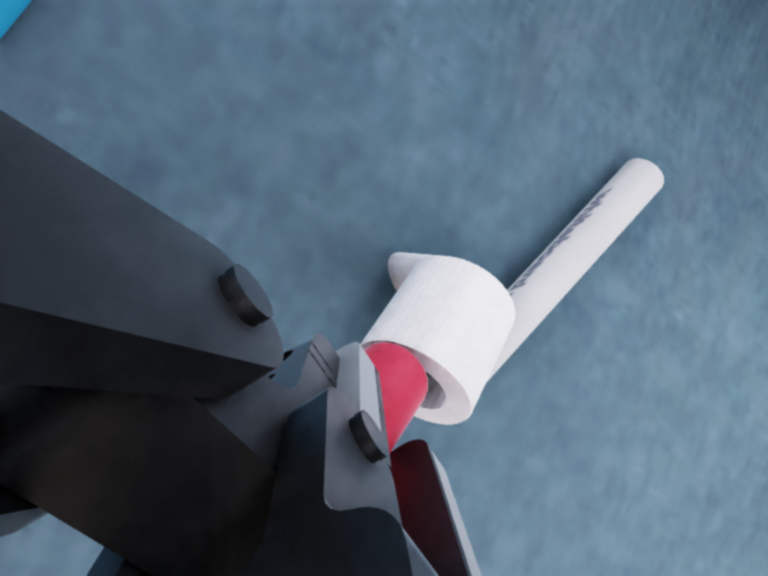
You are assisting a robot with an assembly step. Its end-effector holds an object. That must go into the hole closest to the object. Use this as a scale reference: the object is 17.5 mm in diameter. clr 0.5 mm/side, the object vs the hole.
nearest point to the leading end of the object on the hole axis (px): [405, 394]
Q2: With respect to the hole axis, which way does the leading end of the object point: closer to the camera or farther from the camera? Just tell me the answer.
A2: farther
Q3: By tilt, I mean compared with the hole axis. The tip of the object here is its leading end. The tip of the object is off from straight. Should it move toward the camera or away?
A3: toward
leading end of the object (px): [394, 373]
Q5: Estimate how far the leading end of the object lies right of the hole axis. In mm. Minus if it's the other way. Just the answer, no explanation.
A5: -4.7
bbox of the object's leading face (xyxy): [360, 339, 429, 405]
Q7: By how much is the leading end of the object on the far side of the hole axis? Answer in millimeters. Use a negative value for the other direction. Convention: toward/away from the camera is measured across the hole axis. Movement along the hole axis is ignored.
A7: -6.0
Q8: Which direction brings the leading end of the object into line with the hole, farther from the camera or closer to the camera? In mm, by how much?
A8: 6.0 mm farther
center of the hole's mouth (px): [411, 384]
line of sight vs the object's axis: 42.9°
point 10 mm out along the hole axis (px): [391, 418]
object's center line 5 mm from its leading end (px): [384, 385]
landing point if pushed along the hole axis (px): [400, 363]
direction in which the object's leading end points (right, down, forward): [0.44, -0.40, 0.80]
